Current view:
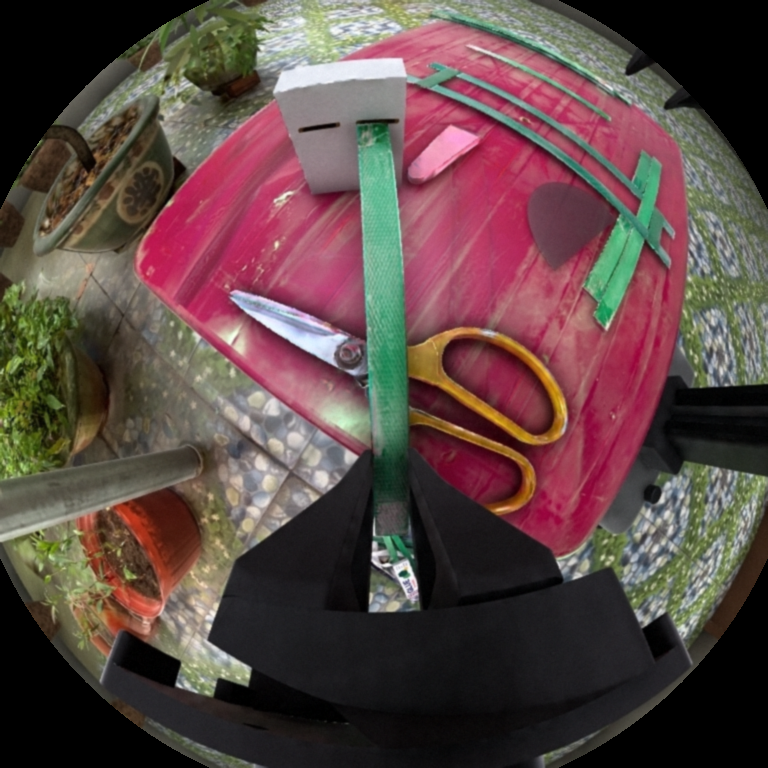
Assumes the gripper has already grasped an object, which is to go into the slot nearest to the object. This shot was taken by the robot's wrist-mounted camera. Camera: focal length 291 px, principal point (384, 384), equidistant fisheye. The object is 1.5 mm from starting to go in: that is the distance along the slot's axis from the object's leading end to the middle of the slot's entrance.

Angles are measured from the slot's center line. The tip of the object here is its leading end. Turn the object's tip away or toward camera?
away
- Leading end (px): (372, 124)
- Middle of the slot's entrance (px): (377, 121)
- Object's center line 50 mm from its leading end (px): (376, 199)
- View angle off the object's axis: 43.2°
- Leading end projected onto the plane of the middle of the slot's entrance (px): (372, 122)
